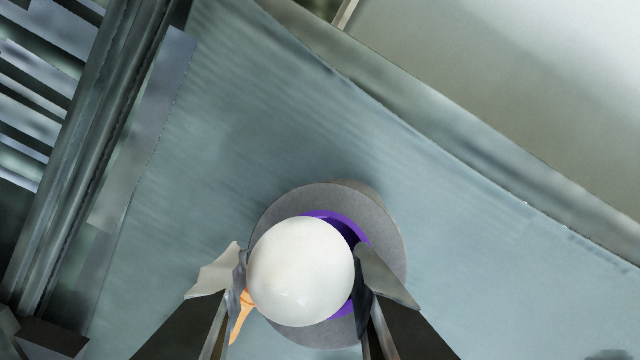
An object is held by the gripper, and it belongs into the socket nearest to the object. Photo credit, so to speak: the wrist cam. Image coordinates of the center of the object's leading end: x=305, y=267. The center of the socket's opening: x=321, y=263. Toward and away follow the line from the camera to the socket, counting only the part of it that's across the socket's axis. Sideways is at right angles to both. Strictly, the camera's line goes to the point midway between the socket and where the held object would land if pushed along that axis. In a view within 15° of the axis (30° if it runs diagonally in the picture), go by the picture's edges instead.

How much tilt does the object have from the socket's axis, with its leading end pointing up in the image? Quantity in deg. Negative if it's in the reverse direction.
+3
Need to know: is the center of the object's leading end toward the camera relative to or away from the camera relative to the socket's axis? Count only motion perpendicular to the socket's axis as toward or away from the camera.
Away
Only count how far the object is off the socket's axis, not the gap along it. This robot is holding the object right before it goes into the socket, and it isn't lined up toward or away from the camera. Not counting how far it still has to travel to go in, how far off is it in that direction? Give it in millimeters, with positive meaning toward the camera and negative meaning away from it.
-2.1 mm
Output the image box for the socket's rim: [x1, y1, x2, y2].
[277, 216, 368, 312]
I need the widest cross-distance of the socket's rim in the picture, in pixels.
97
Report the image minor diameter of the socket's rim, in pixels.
90
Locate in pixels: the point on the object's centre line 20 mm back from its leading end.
x=287, y=277
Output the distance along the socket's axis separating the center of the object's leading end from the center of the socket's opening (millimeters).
16.4
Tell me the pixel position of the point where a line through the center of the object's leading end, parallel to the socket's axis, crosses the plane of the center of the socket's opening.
x=316, y=262
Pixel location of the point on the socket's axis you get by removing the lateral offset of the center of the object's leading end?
x=310, y=268
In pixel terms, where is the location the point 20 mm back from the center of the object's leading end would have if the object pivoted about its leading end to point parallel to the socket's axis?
x=287, y=274
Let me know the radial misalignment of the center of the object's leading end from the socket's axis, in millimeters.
2.4
